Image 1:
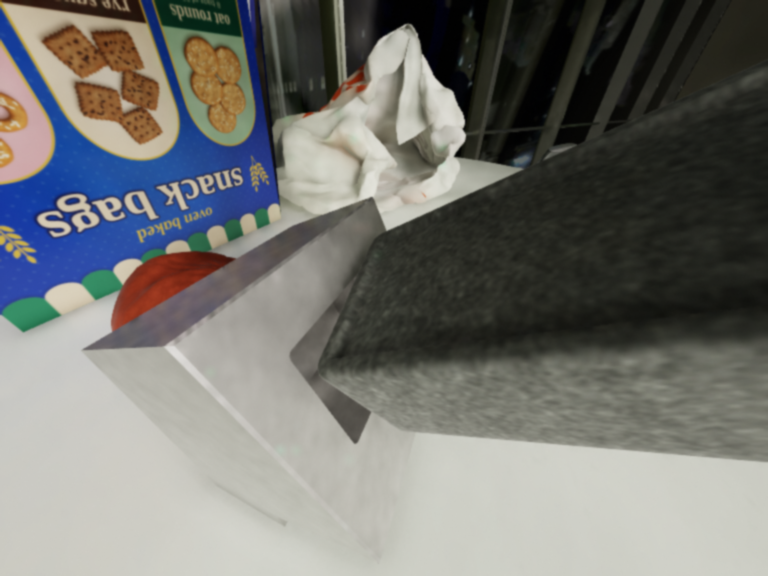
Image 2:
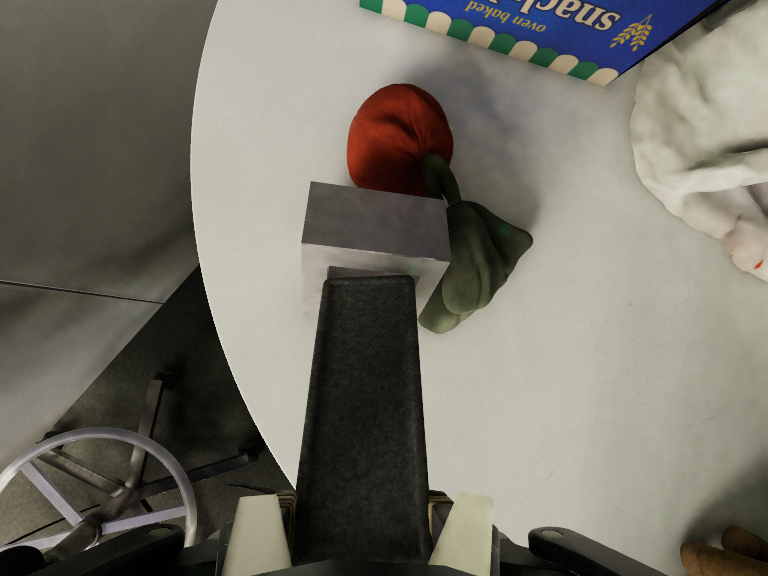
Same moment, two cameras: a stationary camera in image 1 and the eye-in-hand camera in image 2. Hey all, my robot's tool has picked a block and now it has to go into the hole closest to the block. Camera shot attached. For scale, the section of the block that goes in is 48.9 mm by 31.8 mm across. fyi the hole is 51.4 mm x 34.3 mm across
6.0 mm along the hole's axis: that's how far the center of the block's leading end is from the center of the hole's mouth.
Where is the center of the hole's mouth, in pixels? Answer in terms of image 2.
(370, 287)
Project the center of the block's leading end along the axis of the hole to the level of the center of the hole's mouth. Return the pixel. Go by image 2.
(371, 284)
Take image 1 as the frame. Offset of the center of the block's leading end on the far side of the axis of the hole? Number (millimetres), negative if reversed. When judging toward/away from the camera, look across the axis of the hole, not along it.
-2.1
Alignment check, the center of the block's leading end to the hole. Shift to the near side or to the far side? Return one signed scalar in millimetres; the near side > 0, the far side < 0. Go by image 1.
-2.1
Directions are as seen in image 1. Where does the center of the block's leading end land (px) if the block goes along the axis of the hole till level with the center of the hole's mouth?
(364, 325)
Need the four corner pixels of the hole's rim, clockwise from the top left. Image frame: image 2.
(327, 265), (421, 275), (406, 305), (324, 297)
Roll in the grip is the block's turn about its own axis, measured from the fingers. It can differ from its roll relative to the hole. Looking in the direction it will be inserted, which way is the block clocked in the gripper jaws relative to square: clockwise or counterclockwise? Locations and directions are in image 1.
Counterclockwise
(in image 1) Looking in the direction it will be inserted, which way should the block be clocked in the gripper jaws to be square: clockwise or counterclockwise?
Clockwise
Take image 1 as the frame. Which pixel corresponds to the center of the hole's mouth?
(368, 333)
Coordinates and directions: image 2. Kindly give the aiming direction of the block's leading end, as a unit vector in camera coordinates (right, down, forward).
[0.00, -0.77, 0.63]
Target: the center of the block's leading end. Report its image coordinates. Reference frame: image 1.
(381, 324)
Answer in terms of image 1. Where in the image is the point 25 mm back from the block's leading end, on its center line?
(463, 308)
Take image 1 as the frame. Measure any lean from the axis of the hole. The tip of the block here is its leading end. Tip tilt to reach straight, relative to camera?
6° toward the camera.
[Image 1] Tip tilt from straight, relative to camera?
6° away from the camera.
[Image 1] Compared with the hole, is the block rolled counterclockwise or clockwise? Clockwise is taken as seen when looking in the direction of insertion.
Counterclockwise
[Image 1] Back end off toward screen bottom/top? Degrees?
Toward screen top, 5°
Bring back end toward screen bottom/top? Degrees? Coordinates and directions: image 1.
Toward screen bottom, 5°
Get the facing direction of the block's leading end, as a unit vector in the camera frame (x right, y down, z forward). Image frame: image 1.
[-0.79, 0.23, 0.56]
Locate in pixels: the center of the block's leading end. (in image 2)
(371, 293)
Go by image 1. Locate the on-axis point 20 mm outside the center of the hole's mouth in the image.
(429, 330)
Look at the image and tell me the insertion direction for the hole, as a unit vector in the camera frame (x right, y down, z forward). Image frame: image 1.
[-0.86, 0.13, 0.50]
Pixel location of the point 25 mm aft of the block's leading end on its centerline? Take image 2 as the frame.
(370, 330)
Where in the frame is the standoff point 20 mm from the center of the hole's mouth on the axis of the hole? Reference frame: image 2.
(369, 318)
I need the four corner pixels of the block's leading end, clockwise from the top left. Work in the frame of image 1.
(371, 237), (419, 299), (393, 427), (310, 369)
